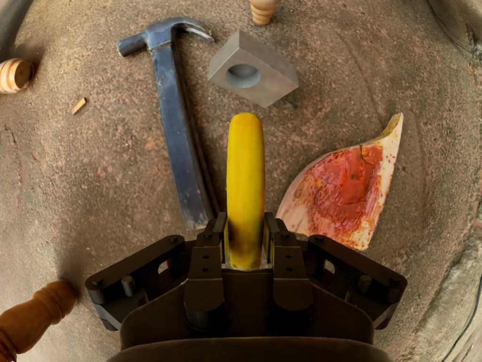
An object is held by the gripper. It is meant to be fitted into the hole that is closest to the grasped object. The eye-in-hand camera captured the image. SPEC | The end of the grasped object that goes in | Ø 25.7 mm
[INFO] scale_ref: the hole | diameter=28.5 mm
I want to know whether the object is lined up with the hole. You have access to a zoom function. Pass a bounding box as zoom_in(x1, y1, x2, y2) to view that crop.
zoom_in(120, 0, 370, 250)
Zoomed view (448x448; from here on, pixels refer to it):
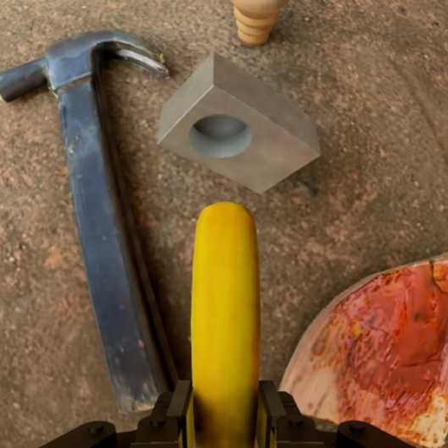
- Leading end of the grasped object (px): [226, 207]
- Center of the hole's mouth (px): [220, 137]
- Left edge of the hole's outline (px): [188, 137]
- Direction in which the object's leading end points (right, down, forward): [0.01, -0.99, 0.14]
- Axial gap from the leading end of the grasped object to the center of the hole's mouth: 32.6 mm
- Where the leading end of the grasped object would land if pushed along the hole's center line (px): [225, 153]
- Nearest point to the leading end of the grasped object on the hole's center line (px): [220, 192]

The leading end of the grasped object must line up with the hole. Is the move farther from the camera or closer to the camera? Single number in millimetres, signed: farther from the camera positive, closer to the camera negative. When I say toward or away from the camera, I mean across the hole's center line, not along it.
-11.0

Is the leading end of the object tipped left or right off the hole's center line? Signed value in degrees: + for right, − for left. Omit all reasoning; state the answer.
0.3

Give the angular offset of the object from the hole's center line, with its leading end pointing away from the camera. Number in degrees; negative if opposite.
-9.8

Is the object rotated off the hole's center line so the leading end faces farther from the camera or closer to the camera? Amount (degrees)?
Closer, 9.8 deg

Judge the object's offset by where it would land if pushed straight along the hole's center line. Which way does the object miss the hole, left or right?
right
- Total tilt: 9.8 deg
